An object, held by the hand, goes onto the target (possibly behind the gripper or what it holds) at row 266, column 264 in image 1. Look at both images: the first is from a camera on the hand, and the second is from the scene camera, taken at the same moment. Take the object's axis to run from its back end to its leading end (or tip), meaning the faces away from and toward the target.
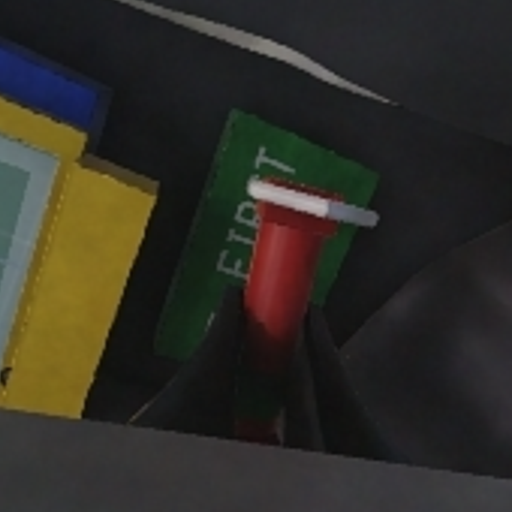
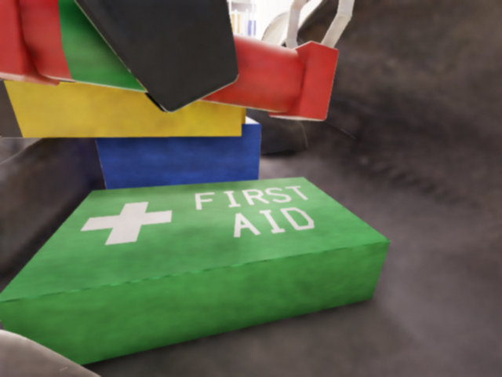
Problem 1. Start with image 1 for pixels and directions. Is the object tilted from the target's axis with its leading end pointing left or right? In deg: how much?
0 degrees
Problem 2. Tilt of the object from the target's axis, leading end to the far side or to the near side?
far side
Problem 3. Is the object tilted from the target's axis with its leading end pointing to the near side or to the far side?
far side
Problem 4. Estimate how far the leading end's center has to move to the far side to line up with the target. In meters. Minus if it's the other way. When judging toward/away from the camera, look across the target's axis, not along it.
-0.005
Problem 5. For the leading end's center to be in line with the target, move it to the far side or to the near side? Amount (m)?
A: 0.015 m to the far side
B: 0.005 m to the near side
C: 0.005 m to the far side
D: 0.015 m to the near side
B
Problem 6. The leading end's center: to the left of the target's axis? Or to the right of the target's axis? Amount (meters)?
0.007 m left
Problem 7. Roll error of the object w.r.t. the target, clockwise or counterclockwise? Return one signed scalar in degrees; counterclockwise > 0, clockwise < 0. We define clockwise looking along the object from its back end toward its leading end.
8
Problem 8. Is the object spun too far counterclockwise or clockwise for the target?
Counterclockwise
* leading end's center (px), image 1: (265, 320)
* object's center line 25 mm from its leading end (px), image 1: (273, 342)
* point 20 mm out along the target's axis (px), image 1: (272, 283)
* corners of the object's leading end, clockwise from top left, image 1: (262, 175), (330, 193), (267, 443), (206, 435)
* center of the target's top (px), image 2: (217, 211)
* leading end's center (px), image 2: (186, 103)
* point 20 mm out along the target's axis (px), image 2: (216, 157)
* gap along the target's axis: 0.037 m
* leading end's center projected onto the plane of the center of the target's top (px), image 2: (194, 210)
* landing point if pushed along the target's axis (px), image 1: (252, 283)
